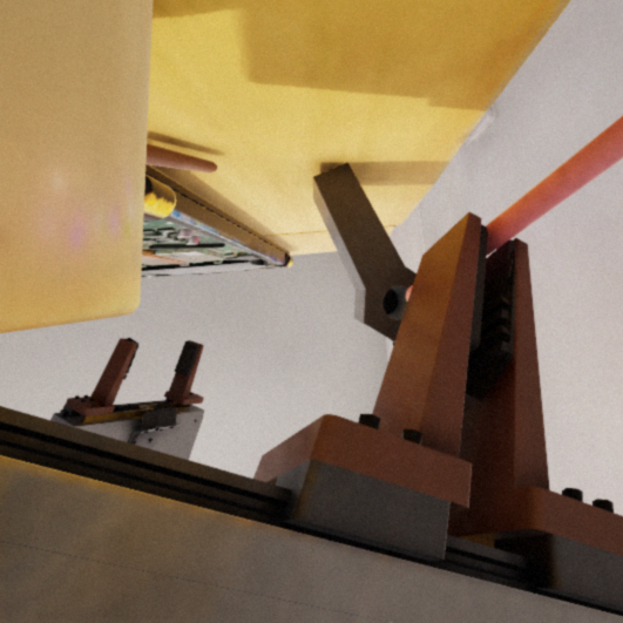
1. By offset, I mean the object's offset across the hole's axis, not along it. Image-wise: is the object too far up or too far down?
Too far up
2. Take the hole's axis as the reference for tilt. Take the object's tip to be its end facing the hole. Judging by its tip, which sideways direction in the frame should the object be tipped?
Right
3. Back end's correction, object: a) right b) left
b
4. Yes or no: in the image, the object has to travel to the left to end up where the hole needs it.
Yes
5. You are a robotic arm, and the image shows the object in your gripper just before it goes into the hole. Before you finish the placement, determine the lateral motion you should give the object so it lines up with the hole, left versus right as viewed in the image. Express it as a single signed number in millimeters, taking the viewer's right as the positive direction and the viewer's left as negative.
-4.2 mm
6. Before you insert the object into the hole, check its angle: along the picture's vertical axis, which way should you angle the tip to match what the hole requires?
Up
